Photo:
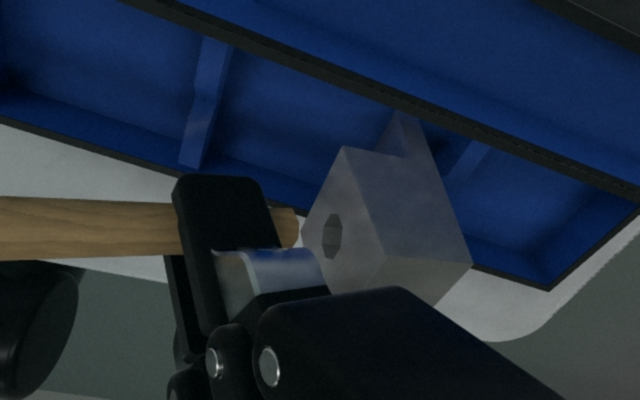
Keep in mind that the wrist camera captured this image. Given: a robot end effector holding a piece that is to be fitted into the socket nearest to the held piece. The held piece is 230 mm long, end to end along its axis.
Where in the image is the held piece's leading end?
(288, 229)
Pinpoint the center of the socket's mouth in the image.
(331, 236)
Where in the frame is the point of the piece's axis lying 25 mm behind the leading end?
(204, 228)
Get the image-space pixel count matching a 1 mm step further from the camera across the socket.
1.5
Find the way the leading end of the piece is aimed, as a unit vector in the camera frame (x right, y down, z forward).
[0.80, 0.05, 0.60]
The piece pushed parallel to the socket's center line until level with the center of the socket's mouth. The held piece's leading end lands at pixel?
(327, 233)
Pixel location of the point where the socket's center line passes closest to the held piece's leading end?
(292, 231)
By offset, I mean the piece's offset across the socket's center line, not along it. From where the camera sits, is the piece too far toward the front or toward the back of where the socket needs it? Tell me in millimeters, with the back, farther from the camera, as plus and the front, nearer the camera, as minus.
+3 mm
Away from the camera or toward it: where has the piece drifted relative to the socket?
Away from it
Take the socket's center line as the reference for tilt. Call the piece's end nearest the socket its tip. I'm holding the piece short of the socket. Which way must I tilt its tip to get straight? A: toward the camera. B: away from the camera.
A
